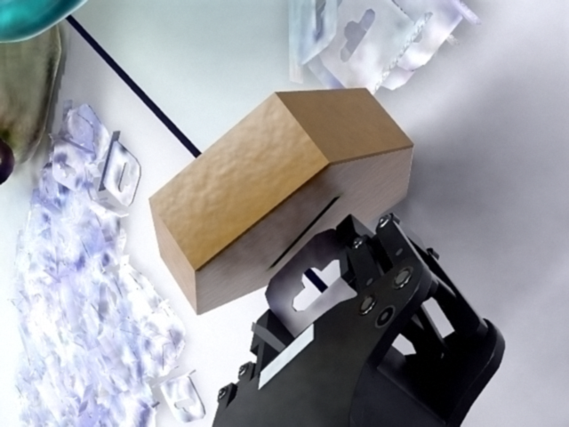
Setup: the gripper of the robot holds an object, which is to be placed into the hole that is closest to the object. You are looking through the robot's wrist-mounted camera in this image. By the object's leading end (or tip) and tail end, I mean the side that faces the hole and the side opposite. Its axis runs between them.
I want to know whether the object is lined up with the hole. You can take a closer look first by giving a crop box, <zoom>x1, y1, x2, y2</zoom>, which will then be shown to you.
<zoom>200, 130, 420, 350</zoom>
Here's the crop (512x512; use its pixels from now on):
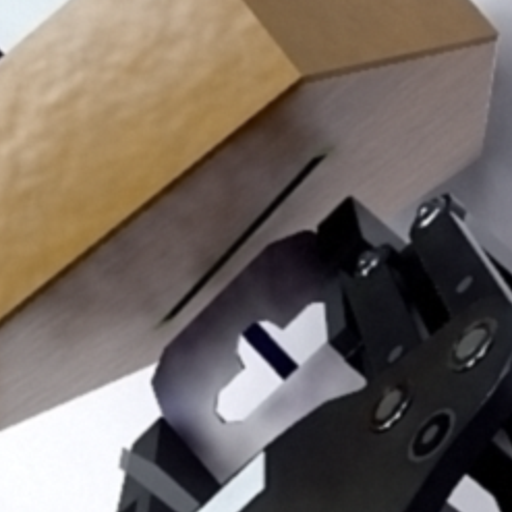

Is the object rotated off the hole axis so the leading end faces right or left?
left

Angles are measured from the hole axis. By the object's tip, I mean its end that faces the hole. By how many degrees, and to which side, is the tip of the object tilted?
6° to the left

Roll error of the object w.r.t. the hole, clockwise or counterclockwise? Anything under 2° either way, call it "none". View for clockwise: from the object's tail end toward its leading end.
clockwise

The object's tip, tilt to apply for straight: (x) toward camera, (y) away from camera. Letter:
y

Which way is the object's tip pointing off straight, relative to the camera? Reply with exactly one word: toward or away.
toward

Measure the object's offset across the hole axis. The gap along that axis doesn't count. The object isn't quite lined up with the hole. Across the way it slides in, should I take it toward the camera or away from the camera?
toward

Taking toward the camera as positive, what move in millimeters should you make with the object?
7.8 mm

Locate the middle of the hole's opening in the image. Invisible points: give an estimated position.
(238, 243)

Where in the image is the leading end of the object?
(217, 296)

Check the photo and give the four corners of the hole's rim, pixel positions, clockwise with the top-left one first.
(313, 158), (328, 153), (174, 317), (159, 323)

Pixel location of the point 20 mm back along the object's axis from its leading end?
(304, 395)

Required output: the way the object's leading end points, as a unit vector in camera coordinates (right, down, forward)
[-0.65, -0.72, 0.23]

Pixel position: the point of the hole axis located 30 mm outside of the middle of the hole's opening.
(359, 410)

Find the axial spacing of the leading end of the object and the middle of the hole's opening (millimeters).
2.9 mm

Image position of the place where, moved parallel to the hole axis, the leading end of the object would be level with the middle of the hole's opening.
(206, 281)

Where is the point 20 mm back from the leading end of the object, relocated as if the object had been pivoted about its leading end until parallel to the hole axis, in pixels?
(293, 403)

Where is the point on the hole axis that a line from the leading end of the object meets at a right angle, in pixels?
(249, 259)
